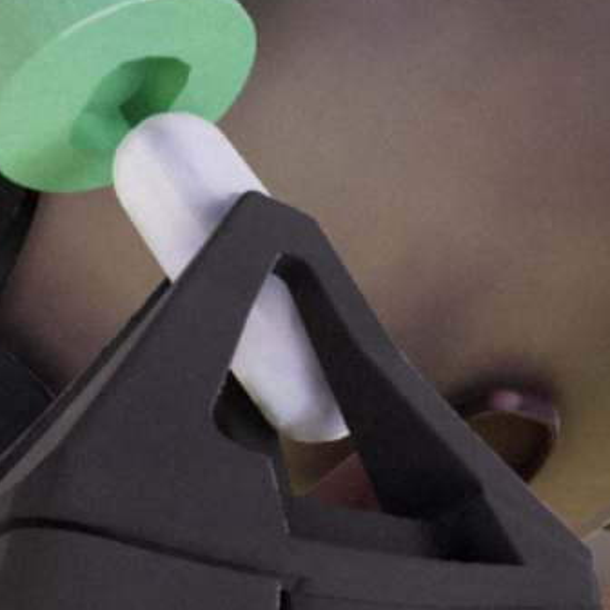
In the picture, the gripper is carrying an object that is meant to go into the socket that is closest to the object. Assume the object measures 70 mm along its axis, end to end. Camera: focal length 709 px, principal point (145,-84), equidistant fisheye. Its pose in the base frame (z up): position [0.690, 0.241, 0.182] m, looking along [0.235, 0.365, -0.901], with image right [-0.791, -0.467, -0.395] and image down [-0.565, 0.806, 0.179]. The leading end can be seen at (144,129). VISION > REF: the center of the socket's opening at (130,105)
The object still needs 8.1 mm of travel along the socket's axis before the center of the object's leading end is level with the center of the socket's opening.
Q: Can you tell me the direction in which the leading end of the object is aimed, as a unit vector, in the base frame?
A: [0.88, 0.00, -0.48]
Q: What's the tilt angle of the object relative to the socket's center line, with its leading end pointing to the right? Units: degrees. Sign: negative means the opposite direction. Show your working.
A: Leading end at (144,129)
50 mm back along its center line: (292,337)
If it were straight, that would be at (275,344)
The difference has a component of 18.6 px to the right
At about 5.98 px/mm, that's 18.6 / 5.98 = 3.1 mm
Its tail end leans asin(3.1 / 50) = 4° that way, so its leading end points to the left
Final answer: -4
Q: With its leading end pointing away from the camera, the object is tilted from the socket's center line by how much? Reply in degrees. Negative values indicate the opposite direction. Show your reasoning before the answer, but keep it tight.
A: Leading end at (144,129)
50 mm back along its center line: (292,337)
If it were straight, that would be at (275,344)
The difference has a component of 3.4 px further from the camera
At about 0.95 px/mm, that's 3.4 / 0.95 = 3.6 mm
Its tail end leans asin(3.6 / 50) = 4° that way, so its leading end points nearer to the camera
Final answer: -4
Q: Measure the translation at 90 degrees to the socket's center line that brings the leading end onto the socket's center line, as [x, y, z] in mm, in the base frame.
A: [-0.9, 1.6, -1.4]
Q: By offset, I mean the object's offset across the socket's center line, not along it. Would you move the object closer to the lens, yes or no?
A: No
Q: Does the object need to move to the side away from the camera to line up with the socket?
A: Yes
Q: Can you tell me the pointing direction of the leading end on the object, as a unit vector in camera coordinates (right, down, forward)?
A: [-0.50, -0.58, 0.64]
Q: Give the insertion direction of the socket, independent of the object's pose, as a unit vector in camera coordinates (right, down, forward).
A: [-0.43, -0.57, 0.70]
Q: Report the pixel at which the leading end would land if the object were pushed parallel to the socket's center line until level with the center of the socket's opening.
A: (127,99)
